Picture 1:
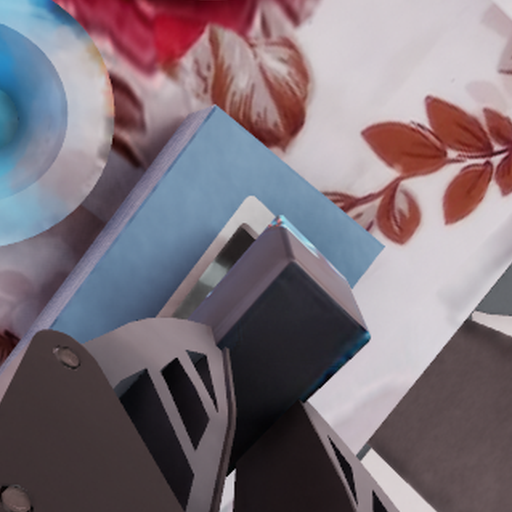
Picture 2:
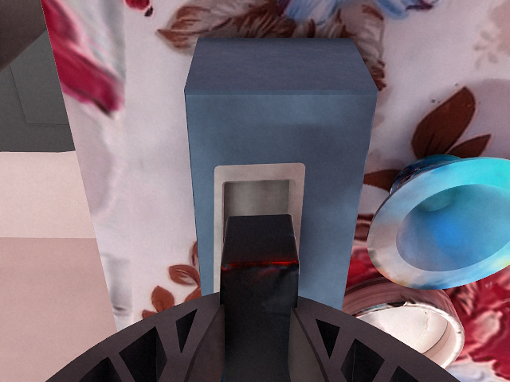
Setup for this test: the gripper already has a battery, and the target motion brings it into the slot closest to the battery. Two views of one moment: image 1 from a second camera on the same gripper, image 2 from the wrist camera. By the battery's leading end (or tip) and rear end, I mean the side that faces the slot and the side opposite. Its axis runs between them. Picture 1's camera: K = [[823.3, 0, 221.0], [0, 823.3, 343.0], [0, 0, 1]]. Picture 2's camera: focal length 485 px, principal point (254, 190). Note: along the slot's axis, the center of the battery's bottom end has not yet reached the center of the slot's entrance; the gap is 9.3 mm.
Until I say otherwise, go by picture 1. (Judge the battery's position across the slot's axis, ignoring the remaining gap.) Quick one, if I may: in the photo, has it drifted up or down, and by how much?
Up, 5.0 mm

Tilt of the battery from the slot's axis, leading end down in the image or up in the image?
Up

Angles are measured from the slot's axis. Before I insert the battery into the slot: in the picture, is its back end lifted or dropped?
Dropped

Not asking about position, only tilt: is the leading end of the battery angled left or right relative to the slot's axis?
Right

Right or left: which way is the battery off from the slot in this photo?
It's off to the right.

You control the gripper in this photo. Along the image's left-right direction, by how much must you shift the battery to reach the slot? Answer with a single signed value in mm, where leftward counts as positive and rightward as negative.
+3.6 mm
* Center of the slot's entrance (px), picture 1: (213, 343)
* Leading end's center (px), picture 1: (240, 328)
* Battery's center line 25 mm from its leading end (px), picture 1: (246, 391)
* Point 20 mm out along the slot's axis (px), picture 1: (232, 368)
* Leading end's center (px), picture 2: (255, 284)
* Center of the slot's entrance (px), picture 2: (254, 245)
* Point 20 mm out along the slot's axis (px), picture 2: (255, 299)
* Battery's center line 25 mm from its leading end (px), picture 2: (255, 343)
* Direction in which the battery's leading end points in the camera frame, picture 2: [0.00, -0.35, 0.93]
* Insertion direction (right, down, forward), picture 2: [-0.01, -0.58, 0.81]
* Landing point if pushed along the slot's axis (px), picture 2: (255, 261)
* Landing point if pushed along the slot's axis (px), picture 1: (231, 318)
